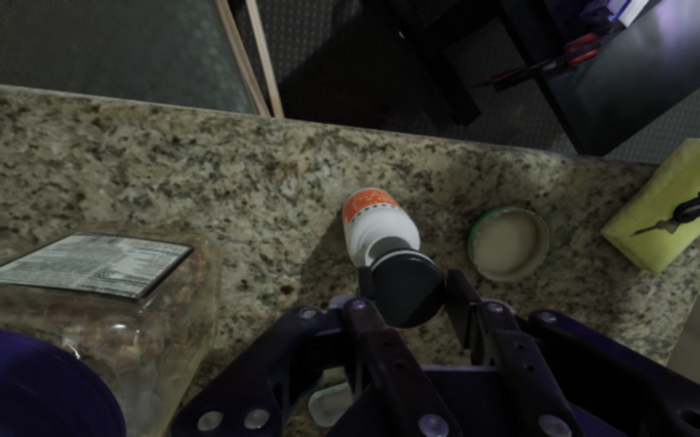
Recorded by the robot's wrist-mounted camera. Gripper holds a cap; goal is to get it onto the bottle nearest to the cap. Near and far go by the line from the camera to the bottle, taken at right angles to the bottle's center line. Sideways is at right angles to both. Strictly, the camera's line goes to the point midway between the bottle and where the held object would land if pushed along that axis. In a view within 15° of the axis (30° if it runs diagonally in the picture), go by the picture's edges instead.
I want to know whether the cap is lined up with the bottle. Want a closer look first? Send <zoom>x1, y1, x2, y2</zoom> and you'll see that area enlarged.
<zoom>330, 190, 460, 320</zoom>
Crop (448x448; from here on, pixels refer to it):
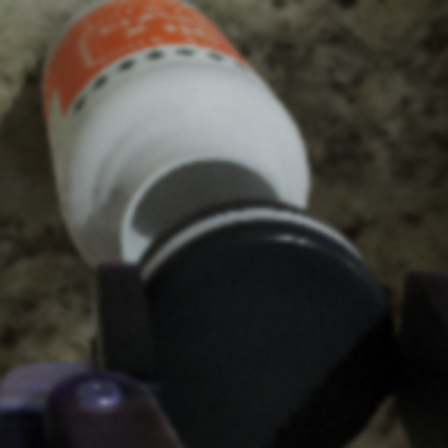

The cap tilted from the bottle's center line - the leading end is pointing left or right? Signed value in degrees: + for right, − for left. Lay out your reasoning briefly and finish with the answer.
Leading end at (245, 319)
10 mm back along its center line: (258, 348)
If it were straight, that would be at (260, 351)
The difference has a component of 0.9 px left
At about 6.74 px/mm, that's 0.9 / 6.74 = 0.1 mm
Its rear end leans asin(0.1 / 10) = 1° that way, so its leading end points right
So: 1

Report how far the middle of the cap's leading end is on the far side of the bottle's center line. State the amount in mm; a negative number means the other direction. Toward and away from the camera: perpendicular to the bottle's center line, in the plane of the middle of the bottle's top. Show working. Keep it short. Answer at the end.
Leading end at (245, 319), bottle at (208, 235)
Gap along the axis ≈ 28.8 mm
Pushed straight on, it lands at (210, 244)
Its miss has a component of 9.5 px to the far side
Scale that way ≈ 5.05 px/mm
Offset = 9.5 / 5.05 = 1.9 mm
So: 1.9

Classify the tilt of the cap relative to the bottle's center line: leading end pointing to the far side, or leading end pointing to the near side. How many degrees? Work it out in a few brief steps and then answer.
If it were straight, the cap would be seen about 30° from end-on
It's seen about 26° from end-on
Its rear end leans 30 - 26 = 4° to the near side, so its leading end points to the far side
So: far side, 4°

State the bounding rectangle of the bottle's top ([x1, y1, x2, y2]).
[121, 152, 294, 315]

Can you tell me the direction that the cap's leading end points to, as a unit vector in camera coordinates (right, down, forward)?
[-0.03, -0.23, 0.97]

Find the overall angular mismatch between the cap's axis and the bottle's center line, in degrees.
4°
